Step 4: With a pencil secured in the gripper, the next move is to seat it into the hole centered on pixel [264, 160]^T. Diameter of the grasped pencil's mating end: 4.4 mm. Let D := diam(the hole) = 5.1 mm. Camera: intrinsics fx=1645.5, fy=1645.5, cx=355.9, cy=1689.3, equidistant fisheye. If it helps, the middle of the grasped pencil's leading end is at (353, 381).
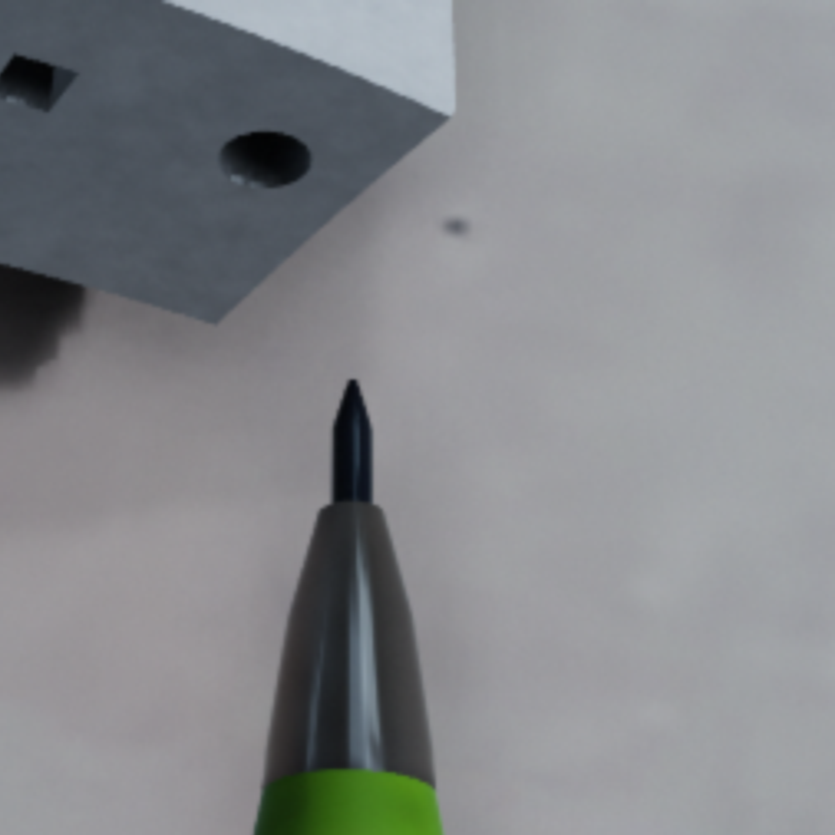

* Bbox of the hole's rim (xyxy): [218, 131, 311, 187]
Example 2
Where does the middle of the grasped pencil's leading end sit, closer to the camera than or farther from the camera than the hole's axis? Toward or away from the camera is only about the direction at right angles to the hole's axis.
Closer
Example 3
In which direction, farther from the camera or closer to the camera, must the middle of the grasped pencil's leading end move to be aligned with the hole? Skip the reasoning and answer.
Farther
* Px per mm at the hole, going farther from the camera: 11.2
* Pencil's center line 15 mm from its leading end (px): (348, 640)
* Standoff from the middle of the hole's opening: 18.4 mm
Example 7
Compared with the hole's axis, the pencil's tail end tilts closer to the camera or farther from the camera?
Farther
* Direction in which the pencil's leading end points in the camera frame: [0.01, -0.97, -0.25]
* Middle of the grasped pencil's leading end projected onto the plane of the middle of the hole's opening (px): (355, 139)
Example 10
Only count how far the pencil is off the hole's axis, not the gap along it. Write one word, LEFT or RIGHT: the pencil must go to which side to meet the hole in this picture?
LEFT
